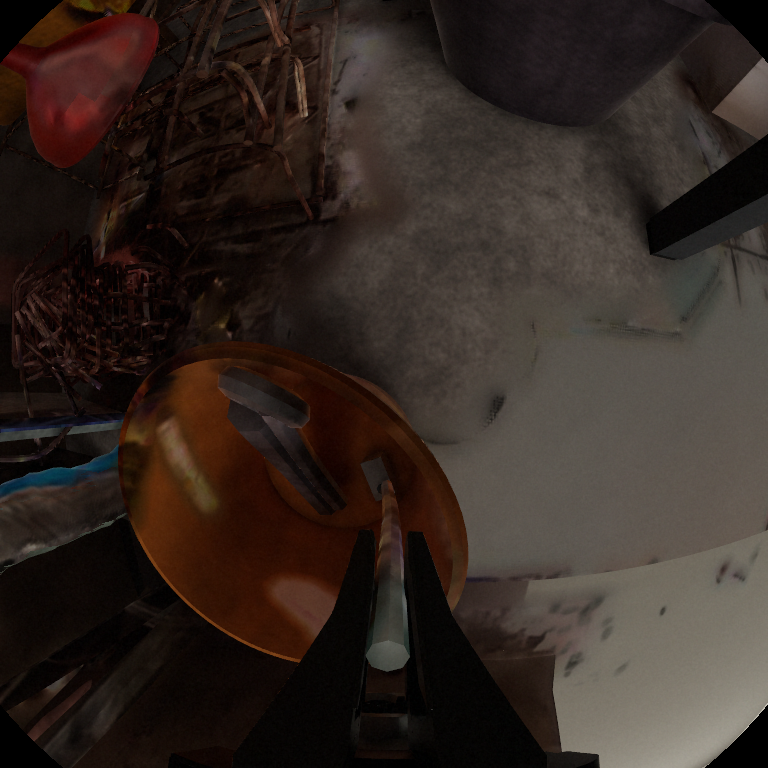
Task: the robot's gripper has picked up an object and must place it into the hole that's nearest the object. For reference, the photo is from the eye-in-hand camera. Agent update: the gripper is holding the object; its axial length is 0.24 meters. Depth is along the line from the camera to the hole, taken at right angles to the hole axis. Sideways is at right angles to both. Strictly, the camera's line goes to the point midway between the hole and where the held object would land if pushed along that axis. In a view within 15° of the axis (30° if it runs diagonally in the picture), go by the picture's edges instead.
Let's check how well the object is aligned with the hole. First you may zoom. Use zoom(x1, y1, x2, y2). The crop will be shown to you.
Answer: zoom(350, 430, 450, 530)
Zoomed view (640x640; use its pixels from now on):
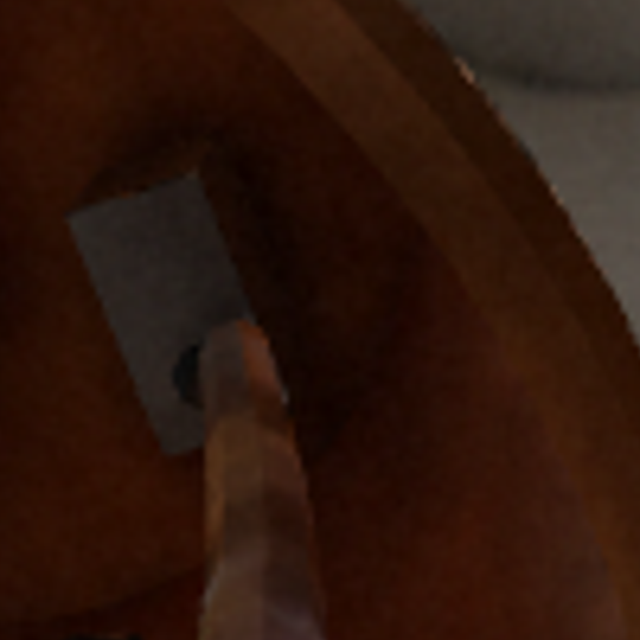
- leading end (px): (236,354)
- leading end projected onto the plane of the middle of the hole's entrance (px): (239,345)
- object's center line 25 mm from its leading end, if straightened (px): (211,417)

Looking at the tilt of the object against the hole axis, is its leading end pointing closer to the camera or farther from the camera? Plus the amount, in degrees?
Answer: 11.3 degrees farther

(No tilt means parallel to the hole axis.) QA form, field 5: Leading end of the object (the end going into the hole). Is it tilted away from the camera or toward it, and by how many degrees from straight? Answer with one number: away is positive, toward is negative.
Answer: 11.3°
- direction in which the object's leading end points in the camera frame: [0.01, 0.12, 0.99]
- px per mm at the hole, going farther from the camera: 6.4

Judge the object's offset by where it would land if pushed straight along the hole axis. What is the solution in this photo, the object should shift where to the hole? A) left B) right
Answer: A

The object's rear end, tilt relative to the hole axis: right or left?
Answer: right
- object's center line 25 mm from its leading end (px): (236,388)
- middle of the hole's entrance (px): (211,377)

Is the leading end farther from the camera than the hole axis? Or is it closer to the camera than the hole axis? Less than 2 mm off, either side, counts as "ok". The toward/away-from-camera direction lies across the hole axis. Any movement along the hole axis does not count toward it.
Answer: closer
